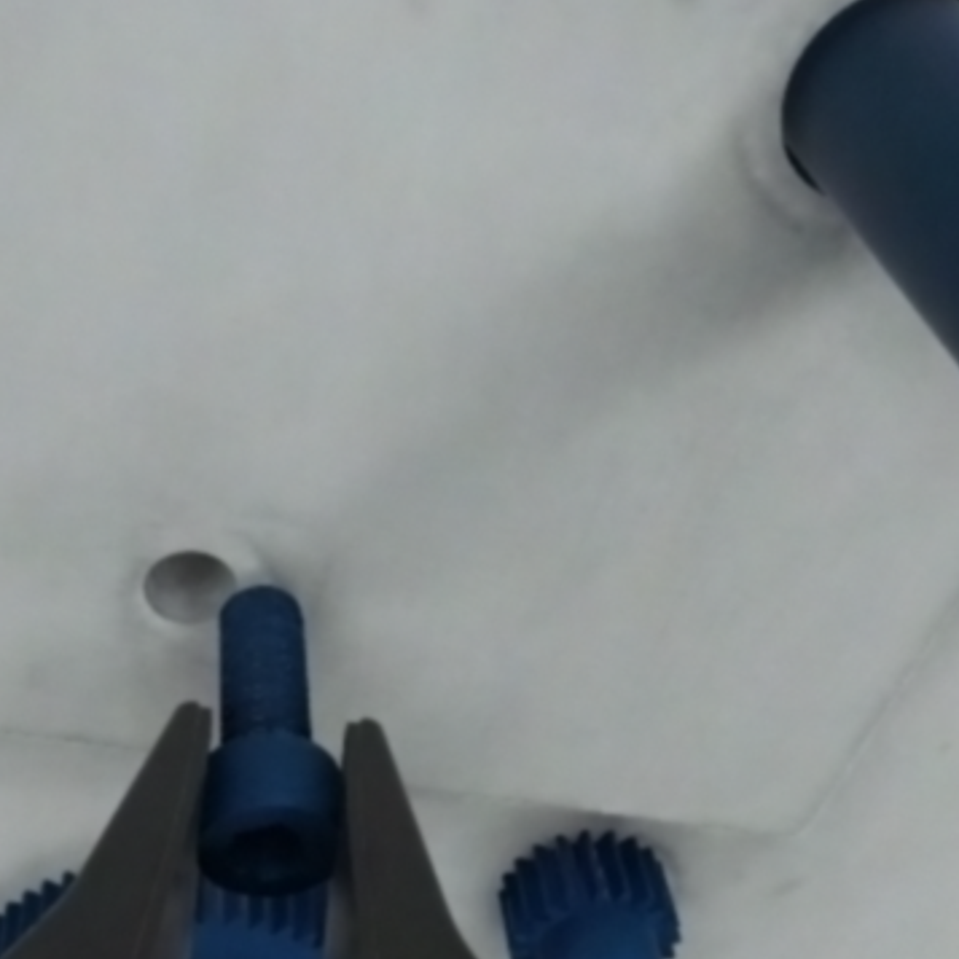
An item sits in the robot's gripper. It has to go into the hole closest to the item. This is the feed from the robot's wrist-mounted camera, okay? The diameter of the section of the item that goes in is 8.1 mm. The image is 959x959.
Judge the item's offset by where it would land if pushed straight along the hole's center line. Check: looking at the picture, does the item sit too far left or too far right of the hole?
Too far right
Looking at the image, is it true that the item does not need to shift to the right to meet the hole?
Yes
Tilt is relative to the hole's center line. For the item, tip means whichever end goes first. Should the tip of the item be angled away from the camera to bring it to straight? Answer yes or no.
yes
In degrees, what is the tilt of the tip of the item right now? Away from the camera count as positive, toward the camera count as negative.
-4°
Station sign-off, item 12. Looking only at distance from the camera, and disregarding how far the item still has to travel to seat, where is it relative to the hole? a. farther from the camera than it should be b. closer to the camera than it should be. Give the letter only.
a
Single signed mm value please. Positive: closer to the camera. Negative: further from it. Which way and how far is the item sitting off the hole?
-1
